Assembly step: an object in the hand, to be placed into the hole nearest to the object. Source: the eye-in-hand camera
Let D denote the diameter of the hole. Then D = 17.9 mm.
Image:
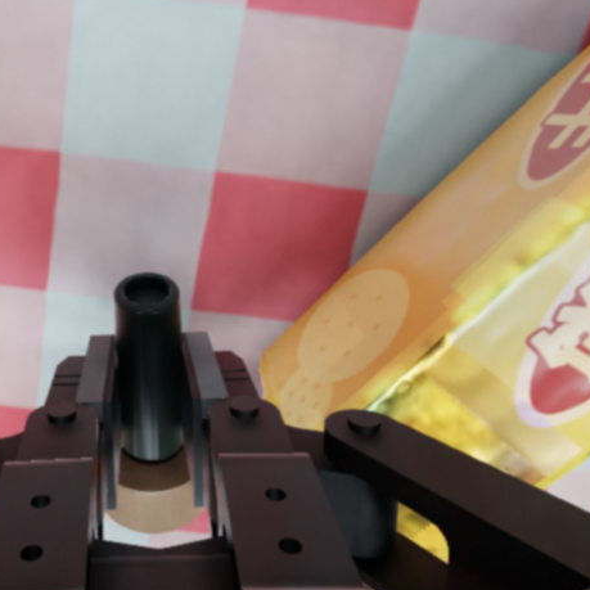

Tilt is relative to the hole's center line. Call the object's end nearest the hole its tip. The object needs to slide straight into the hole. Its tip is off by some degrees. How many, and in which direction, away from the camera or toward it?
4 degrees, toward the camera.
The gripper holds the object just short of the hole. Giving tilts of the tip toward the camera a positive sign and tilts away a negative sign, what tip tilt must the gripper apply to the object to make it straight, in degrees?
-4°
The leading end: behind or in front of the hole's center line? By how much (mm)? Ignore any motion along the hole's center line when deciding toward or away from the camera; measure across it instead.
in front, 4.6 mm
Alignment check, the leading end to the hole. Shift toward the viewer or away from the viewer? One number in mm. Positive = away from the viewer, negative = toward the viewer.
4.6
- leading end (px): (152, 433)
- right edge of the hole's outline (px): (186, 432)
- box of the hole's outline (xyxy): [116, 405, 186, 464]
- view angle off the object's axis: 41°
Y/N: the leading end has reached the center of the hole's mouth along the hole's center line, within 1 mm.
no
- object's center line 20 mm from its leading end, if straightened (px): (149, 378)
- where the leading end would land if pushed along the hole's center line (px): (152, 449)
